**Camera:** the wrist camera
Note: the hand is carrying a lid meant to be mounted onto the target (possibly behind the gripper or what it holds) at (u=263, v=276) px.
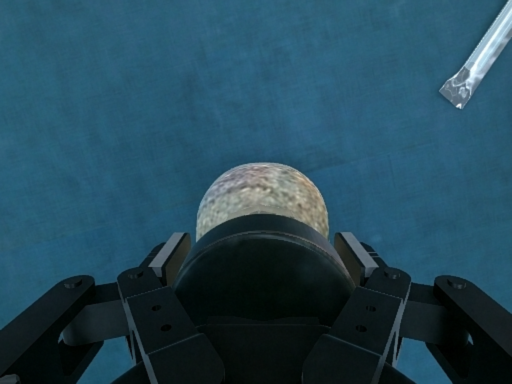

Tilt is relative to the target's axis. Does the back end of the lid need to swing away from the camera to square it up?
No
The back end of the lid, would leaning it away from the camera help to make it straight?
No
